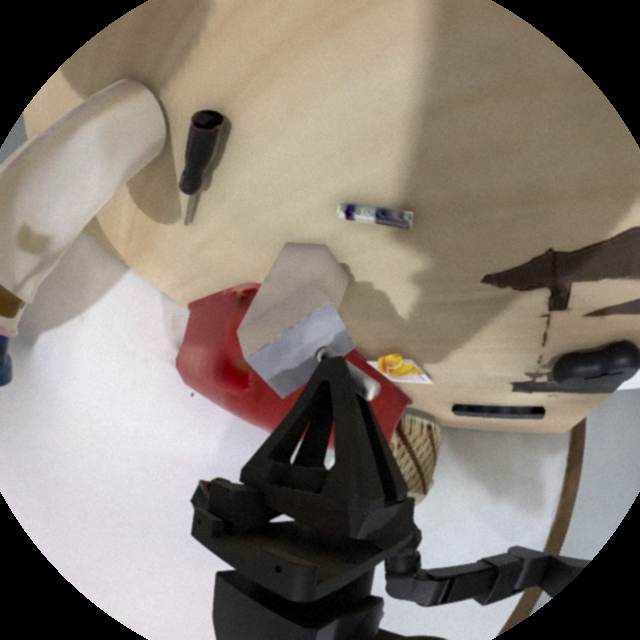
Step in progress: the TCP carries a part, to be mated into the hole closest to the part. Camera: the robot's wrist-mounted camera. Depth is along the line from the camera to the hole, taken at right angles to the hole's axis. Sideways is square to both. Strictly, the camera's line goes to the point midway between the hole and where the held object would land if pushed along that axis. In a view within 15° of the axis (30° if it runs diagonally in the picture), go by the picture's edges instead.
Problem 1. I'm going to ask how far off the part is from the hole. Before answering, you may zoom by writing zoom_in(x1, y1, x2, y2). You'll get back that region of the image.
zoom_in(280, 320, 380, 420)
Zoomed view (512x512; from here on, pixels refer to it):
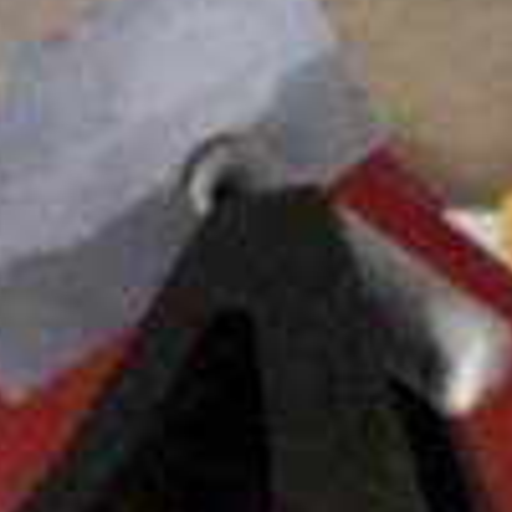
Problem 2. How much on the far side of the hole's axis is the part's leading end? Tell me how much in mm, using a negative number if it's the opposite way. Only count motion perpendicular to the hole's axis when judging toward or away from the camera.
-0.4
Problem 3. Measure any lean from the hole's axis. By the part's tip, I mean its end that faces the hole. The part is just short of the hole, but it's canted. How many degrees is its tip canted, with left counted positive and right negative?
+10°
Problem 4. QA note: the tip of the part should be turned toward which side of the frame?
Right
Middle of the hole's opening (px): x=220, y=174
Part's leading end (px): x=221, y=173
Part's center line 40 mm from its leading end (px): x=452, y=350
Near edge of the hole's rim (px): x=196, y=145
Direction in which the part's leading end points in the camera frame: [-0.55, -0.34, 0.76]
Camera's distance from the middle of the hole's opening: 15.2 cm
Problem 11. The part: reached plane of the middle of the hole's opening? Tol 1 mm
Yes
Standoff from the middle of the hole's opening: 0.4 mm
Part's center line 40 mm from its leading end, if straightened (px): x=395, y=388
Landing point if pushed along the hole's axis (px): x=219, y=171
